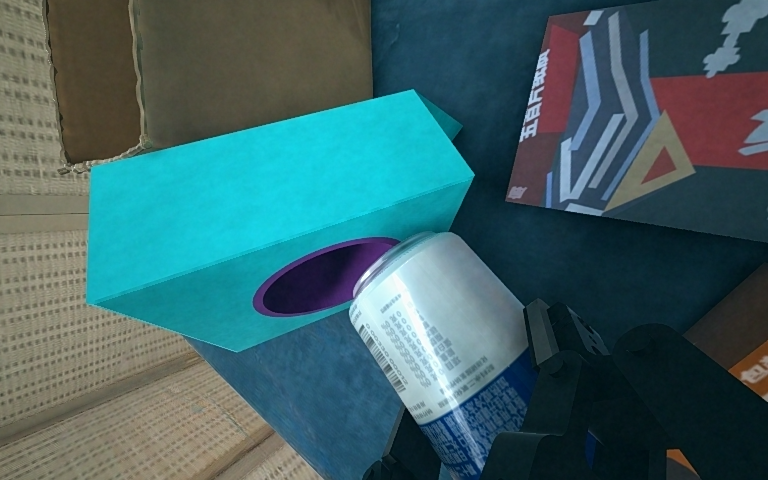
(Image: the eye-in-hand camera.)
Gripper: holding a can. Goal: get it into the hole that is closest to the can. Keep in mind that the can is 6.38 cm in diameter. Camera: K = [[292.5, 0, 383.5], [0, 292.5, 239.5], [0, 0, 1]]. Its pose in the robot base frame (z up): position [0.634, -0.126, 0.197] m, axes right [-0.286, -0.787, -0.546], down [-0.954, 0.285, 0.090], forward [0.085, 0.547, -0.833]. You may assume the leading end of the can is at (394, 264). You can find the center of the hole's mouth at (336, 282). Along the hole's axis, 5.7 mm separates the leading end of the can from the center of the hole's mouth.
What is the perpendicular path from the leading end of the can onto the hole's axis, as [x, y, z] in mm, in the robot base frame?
[-5.2, 25.7, 14.5]

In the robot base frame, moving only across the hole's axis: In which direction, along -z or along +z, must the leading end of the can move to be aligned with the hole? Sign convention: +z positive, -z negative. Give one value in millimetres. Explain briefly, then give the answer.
Move right ≈ -29.5 mm, along [0.11, -0.77, -0.62]
Move to the far side ≈ 5.1 mm, along [-0.35, 0.55, -0.76]
z: -29.5 × -0.62 + 5.1 × -0.76 = 14.4 mm
Answer: 14.4

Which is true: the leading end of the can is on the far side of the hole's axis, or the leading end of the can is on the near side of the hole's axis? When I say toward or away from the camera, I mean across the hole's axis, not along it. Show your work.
Leading end at (394, 264), hole at (336, 282)
Gap along the axis ≈ 5.7 mm
Pushed straight in, it lands at (389, 255)
Its miss has a component of 3.7 px to the near side
Scale that way ≈ 0.73 px/mm
Offset = 3.7 / 0.73 = 5.1 mm
Answer: Near side

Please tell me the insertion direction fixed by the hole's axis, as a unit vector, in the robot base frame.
[0.93, 0.30, -0.21]

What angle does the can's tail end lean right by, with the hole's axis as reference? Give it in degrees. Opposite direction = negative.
12

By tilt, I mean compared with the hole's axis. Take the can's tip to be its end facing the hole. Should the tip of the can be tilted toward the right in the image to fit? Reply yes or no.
yes

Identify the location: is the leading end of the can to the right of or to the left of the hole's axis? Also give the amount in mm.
29.5 mm right

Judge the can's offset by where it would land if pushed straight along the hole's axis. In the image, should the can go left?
Yes

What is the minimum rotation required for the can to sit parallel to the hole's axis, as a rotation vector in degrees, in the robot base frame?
[-5, 8, -8]

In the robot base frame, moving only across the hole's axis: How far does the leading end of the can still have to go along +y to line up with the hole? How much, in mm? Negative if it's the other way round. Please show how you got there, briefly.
Move right ≈ -29.5 mm, along [0.11, -0.77, -0.62]
Move to the far side ≈ 5.1 mm, along [-0.35, 0.55, -0.76]
y: -29.5 × -0.77 + 5.1 × 0.55 = 25.5 mm
Answer: 25.5

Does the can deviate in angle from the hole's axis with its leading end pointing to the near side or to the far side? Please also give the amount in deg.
2° to the near side

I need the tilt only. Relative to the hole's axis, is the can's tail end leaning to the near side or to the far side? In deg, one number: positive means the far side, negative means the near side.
2
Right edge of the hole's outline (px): (399, 254)
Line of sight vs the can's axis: 74°
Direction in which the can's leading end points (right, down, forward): [-0.58, -0.73, 0.35]
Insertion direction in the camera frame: [-0.39, -0.82, 0.42]
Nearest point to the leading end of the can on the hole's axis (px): (340, 292)
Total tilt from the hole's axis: 13°
